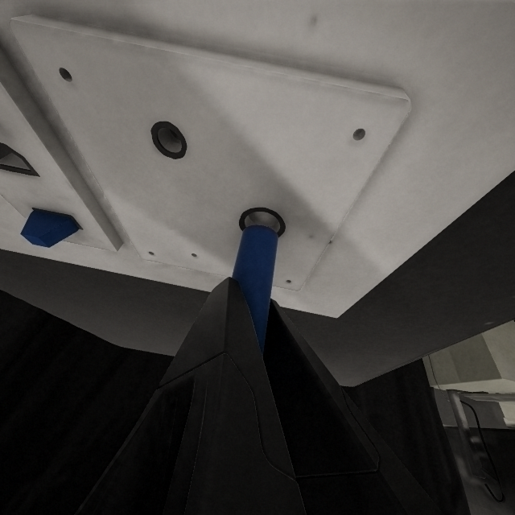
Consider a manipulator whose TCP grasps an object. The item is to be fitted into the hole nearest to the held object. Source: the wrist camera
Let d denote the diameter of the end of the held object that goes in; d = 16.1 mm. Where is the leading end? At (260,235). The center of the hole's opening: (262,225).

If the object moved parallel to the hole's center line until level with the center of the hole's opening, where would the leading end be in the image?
(263,222)
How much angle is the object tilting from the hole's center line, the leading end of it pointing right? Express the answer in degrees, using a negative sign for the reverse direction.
-1.3
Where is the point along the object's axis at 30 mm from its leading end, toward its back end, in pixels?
(248,300)
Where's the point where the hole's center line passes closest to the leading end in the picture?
(259,239)
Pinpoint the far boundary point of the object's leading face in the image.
(258,245)
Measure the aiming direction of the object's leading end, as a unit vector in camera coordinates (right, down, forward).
[0.16, -0.85, 0.50]
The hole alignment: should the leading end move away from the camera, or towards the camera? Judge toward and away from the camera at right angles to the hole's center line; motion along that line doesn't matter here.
away
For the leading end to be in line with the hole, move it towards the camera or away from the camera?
away
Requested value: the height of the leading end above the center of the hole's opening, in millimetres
8.6 mm
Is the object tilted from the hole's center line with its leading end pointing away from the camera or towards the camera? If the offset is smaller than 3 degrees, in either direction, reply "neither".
towards
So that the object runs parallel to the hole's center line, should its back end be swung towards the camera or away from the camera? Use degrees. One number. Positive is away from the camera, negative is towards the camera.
-5.8
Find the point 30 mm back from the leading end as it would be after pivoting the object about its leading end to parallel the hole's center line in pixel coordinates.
(247,297)
